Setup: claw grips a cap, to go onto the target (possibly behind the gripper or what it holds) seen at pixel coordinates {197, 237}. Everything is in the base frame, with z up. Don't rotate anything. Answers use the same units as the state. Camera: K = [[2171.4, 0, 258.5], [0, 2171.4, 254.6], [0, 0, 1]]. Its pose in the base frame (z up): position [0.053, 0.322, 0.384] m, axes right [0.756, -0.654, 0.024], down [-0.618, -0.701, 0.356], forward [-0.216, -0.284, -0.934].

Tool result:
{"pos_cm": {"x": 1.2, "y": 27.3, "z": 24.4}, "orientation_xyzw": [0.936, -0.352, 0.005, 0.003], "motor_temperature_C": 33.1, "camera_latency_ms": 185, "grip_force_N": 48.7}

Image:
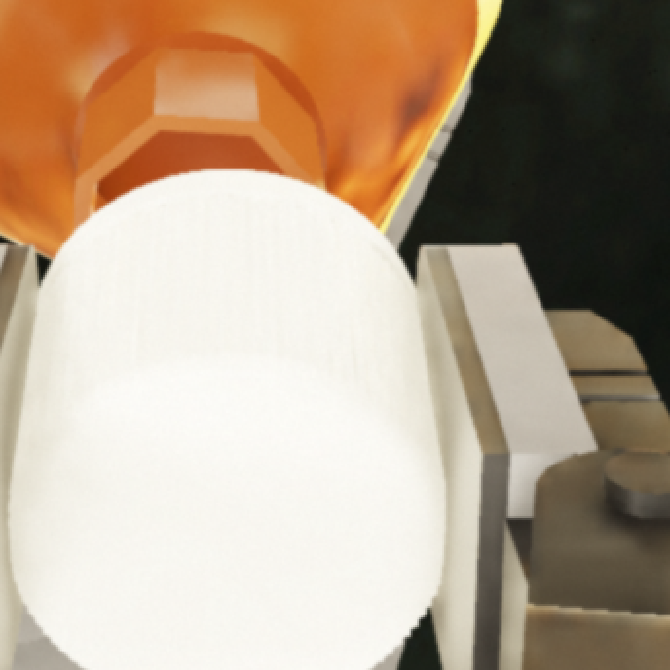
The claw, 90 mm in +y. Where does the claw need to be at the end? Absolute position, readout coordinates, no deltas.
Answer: {"x": 1.2, "y": 36.3, "z": 24.4}

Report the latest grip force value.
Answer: 48.7 N
